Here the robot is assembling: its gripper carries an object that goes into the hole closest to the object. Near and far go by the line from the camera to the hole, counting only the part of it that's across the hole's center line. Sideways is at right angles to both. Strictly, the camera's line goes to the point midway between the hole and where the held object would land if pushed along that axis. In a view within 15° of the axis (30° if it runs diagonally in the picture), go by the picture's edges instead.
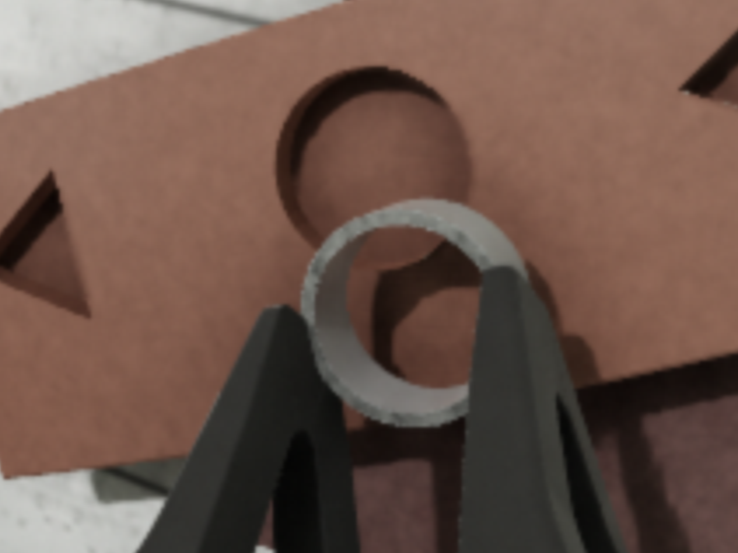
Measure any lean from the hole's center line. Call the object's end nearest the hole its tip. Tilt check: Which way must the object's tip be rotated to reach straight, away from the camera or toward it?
The tip must be rotated 4° away from the camera.
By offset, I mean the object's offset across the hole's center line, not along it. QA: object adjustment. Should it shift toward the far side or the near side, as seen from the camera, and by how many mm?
Far side, 1 mm
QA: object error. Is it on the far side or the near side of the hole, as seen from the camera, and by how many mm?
Near side, 1 mm
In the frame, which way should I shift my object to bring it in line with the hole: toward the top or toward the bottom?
top
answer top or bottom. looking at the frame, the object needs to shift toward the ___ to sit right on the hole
top
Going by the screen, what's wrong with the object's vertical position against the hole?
It's low
